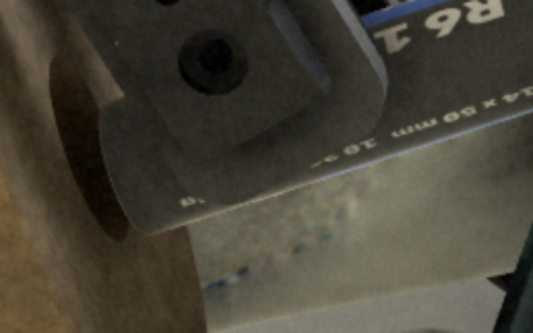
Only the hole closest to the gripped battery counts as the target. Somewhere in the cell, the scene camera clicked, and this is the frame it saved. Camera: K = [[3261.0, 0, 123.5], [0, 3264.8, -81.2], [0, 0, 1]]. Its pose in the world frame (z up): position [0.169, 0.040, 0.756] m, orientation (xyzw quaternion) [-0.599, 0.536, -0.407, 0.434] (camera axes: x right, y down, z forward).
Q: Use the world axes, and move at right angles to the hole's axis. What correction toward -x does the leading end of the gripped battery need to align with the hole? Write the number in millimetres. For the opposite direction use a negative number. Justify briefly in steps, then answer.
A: Move toward the bottom of the picture ≈ -3.2 mm, along [-0.30, -0.38, -0.87]
Move further from the camera ≈ 1.6 mm, along [0.95, -0.14, -0.27]
x: -3.2 × -0.3 + 1.6 × 0.95 = 2.5 mm
Final answer: -2.5

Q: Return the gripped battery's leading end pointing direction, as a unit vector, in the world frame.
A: [0.04, 0.92, -0.40]

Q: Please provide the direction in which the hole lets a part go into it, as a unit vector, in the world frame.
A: [0.02, 0.91, -0.41]

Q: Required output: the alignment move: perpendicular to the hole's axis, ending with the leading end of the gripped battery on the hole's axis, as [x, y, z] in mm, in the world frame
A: [2.5, 1.0, 2.4]

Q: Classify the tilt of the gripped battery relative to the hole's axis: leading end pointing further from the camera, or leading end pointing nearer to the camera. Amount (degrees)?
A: Further, 1°

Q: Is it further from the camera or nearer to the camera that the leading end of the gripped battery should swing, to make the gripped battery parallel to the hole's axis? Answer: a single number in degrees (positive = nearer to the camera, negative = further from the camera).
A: 1

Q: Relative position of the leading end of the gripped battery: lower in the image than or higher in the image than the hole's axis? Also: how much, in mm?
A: Lower, 3.2 mm

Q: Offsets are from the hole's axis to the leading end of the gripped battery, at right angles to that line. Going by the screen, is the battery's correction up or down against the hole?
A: The correction is up on the screen.

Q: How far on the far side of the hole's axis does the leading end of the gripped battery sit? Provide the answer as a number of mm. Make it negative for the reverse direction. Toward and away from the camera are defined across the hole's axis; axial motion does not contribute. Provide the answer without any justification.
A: -1.6

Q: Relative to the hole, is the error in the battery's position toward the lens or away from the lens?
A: Toward the lens
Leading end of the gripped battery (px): x=115, y=173
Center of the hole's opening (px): x=89, y=148
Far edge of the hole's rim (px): x=112, y=140
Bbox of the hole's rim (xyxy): [49, 55, 129, 241]
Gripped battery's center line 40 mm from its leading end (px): x=493, y=47
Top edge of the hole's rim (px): x=56, y=54
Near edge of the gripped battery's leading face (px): x=98, y=179
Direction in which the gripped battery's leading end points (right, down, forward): [-0.92, 0.32, 0.23]
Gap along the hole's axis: 2.1 mm
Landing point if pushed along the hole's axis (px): x=96, y=179
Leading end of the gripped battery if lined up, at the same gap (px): x=108, y=141
